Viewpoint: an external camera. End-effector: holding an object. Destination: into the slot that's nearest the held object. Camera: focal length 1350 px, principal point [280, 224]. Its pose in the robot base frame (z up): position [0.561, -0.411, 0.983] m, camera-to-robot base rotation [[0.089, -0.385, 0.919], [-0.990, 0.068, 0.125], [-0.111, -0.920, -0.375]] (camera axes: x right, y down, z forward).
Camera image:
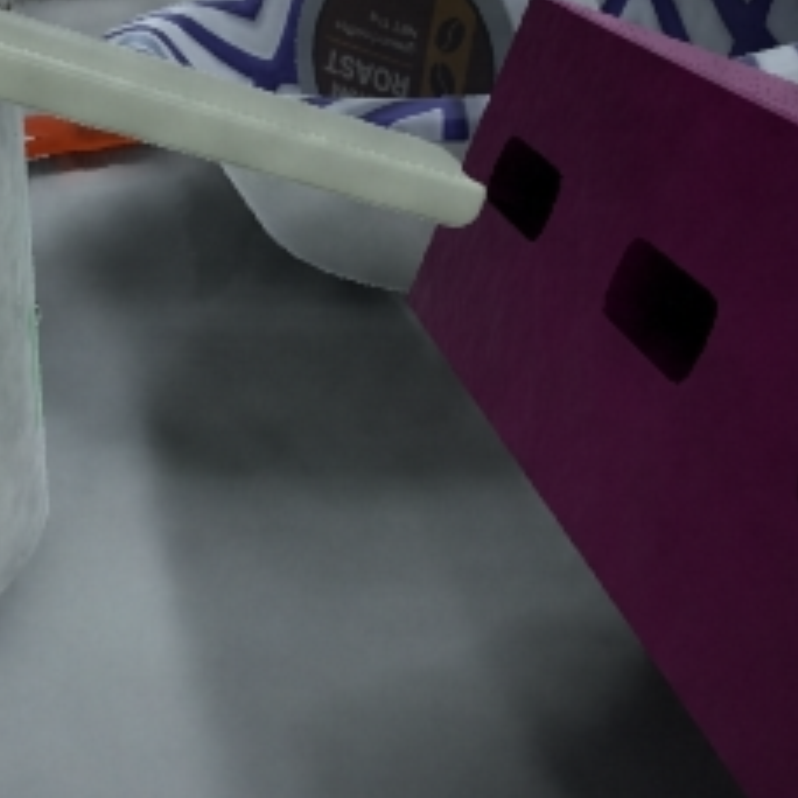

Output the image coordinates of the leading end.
[465, 190]
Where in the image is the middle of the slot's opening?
[656, 306]
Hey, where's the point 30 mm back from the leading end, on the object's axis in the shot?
[57, 69]
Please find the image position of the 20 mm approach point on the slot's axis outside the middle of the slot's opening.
[416, 235]
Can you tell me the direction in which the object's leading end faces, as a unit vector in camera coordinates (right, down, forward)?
[0.93, 0.26, 0.28]
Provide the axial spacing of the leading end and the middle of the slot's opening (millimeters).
17 mm
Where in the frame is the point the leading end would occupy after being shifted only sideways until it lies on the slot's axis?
[452, 246]
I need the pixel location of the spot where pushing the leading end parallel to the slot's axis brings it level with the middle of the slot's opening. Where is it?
[667, 252]
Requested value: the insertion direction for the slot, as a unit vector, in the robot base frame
[0.24, -0.86, -0.45]
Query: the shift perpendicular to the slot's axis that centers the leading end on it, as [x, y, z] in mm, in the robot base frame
[-2.1, 1.2, -3.4]
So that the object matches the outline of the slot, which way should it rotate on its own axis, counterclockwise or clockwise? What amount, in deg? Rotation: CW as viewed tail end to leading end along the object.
Counterclockwise, 0.8°
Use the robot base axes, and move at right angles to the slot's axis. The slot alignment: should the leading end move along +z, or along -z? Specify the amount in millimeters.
-z, 3 mm
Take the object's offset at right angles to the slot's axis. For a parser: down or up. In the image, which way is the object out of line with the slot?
up
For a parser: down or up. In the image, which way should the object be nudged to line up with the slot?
down
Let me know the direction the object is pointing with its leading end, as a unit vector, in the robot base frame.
[0.24, -0.86, -0.44]
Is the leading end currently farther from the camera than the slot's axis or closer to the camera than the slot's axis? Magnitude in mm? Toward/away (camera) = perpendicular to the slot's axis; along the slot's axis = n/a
Farther, 1 mm
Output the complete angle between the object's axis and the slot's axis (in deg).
0.6°
